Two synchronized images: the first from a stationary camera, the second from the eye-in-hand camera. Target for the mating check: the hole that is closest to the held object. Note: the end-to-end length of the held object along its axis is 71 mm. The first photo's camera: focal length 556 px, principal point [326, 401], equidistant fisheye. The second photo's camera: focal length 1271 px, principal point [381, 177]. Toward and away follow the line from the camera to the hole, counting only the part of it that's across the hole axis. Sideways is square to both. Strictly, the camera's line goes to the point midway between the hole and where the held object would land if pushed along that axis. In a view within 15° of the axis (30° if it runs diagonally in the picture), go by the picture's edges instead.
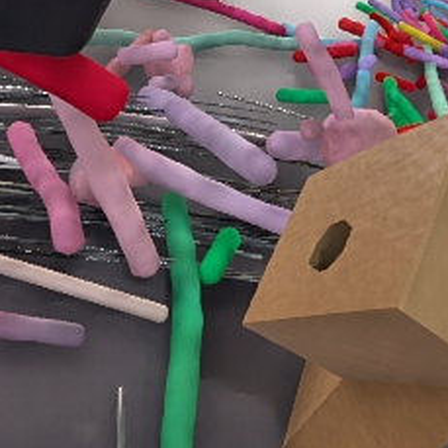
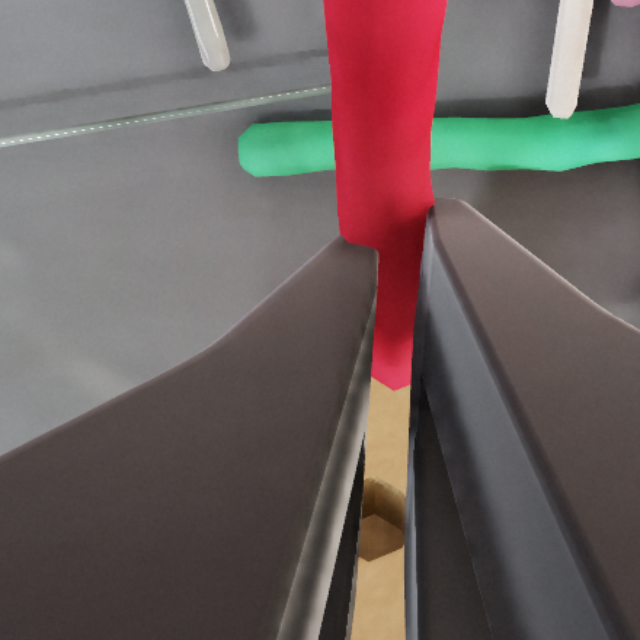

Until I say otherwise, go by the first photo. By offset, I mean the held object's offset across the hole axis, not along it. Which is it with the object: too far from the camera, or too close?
Too far from the camera, 1.6 mm.
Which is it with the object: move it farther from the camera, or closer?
Move it closer to the camera, 1.6 mm.
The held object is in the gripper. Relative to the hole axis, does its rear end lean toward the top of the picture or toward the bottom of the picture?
up
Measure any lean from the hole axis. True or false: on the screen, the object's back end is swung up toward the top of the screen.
True
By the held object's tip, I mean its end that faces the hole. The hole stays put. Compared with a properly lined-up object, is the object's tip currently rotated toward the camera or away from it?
The tip is rotated 3° away from the camera.
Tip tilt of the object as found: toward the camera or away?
As found, the tip is tilted 3° away from the camera.
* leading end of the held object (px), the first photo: [123, 108]
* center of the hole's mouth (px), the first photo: [329, 246]
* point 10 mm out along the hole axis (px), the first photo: [273, 209]
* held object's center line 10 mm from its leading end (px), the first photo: [60, 69]
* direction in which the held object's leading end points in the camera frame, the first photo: [0.71, 0.40, 0.58]
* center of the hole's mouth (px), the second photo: [372, 517]
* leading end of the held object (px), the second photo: [396, 364]
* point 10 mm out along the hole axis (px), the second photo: [372, 479]
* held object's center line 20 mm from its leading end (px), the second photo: [399, 250]
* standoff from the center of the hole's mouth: 34.5 mm
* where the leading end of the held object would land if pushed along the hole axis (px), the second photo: [390, 519]
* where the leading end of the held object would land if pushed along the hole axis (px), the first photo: [330, 236]
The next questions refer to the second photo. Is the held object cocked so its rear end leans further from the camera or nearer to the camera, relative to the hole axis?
nearer
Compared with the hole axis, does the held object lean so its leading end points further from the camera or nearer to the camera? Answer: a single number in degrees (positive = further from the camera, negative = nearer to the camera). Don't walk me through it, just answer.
4
